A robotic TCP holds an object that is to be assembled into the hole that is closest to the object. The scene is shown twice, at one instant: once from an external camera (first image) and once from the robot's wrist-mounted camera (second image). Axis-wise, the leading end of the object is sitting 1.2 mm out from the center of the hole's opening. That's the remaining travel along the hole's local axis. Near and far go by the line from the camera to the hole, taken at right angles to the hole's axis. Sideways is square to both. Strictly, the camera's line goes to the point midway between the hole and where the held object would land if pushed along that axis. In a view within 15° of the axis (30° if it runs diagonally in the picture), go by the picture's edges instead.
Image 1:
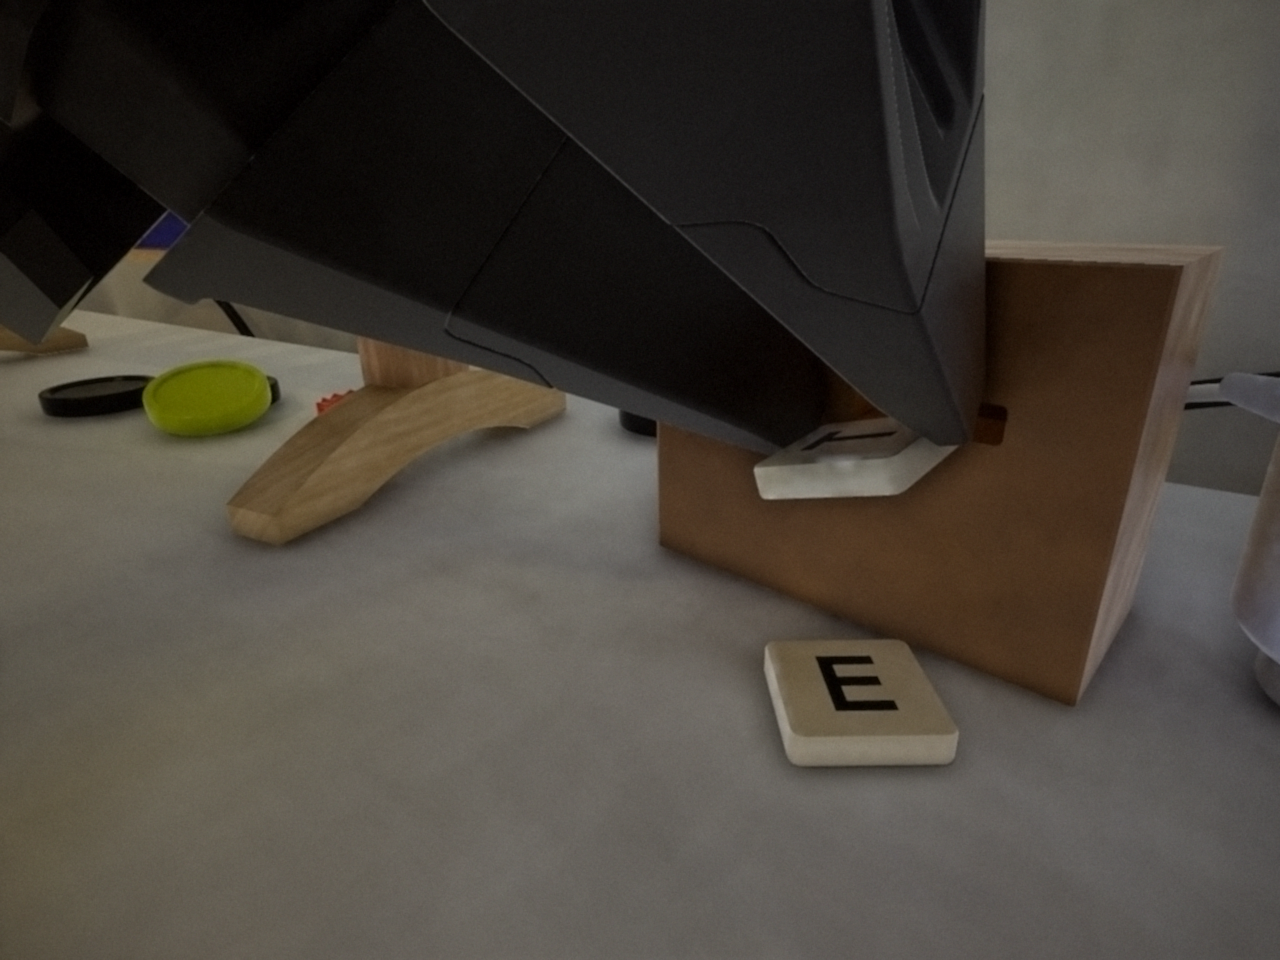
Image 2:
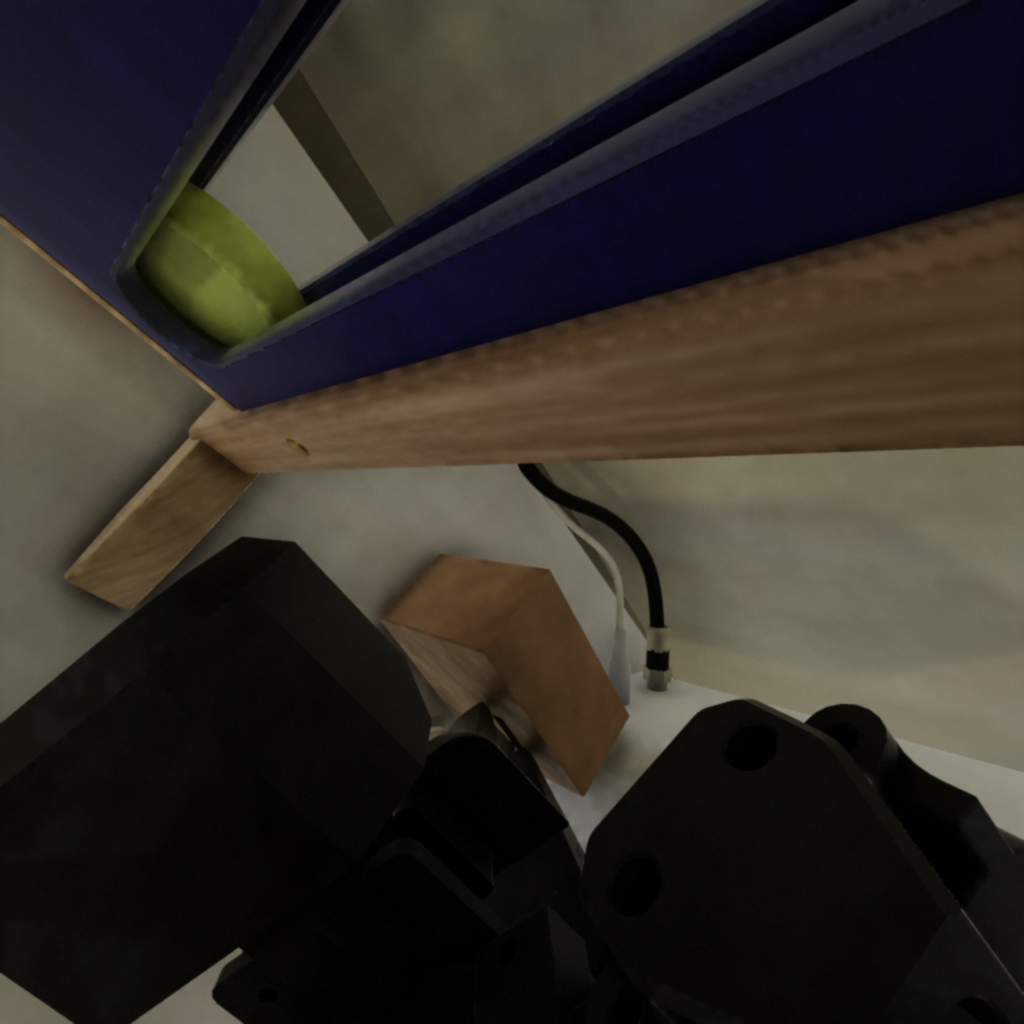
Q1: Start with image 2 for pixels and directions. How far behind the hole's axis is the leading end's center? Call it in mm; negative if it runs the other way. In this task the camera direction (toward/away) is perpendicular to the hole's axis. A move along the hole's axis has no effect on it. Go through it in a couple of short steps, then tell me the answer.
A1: Image 2: leading end at [496, 727], hole at [509, 734]
Image 1: leading end at [890, 432], hole at [925, 412]
Let g be the gap along the axis, d the offset away from image 2's camera, and s the offset to the right in image 2
s ≈ -5.0 mm
In image 2 it looks 1.1 mm out along the axis: 0.97 g + 0.25 d = 1.1
In image 1 it looks 0.3 mm across the axis (down is positive): 0.99 d - 0.16 s = 0.3
Solving: g = 1.3 mm, d = -0.5 mm
=> -0.5
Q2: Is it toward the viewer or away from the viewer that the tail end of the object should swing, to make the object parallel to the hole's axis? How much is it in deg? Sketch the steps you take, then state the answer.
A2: If it were straight, the object would be seen about 76° from end-on
It's seen about 79° from end-on
Its tail end leans 79 - 76 = 3° away from the viewer, so its leading end points toward the viewer
=> toward, 3°
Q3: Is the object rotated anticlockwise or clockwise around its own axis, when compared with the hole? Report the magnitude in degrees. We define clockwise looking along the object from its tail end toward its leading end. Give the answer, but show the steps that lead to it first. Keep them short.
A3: Across its leading end, its midline runs from [477, 708] to [513, 746]
Matched to the hole, that would run from [482, 710] to [509, 744]
So it's rolled about 17° anticlockwise
=> anticlockwise, 17°
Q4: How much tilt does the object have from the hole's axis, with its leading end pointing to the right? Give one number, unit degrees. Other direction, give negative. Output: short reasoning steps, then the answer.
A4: Leading end at [496, 727]
10 mm back along its center line: [476, 753]
If it were straight, that would be at [477, 753]
The difference has a component of 0.8 px to the left
At about 3.19 px/mm, that's 0.8 / 3.19 = 0.3 mm
Its tail end leans asin(0.3 / 10) = 2° that way, so its leading end points to the right
=> 2
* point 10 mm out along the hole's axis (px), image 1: [890, 430]
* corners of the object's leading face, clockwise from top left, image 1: [823, 423], [959, 407], [966, 442], [830, 453]
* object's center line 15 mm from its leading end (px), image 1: [836, 468]
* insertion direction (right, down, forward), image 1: [0.68, -0.28, 0.68]
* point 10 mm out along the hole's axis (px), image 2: [492, 760]
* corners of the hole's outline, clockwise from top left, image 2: [491, 713], [502, 718], [528, 754], [517, 749]
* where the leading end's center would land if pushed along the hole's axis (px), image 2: [498, 724]
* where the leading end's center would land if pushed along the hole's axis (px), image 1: [894, 430]
